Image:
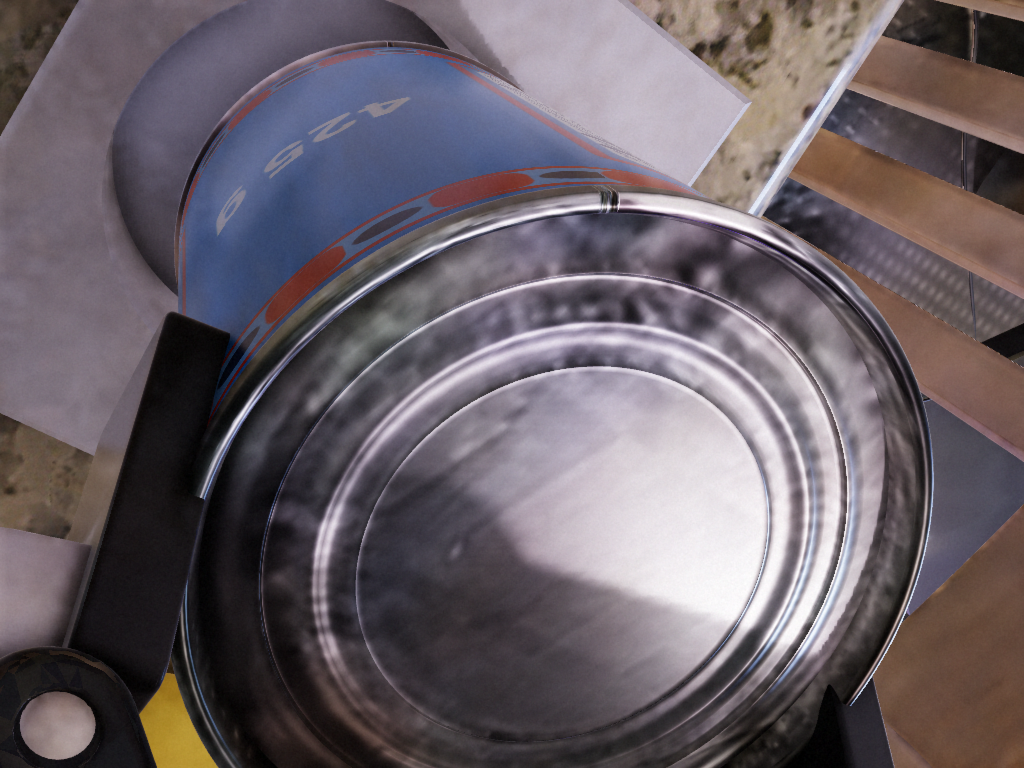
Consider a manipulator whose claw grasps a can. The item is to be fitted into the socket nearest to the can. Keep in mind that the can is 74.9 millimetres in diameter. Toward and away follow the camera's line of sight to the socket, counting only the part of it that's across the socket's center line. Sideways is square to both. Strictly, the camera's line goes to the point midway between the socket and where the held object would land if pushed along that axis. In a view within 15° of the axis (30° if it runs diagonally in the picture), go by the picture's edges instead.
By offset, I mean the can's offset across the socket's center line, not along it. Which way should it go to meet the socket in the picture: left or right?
Left
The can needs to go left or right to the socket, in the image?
Left
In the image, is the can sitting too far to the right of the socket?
Yes
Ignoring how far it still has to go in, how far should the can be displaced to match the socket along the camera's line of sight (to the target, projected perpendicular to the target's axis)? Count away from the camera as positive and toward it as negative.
-11 mm
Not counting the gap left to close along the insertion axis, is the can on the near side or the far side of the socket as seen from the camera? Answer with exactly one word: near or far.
far
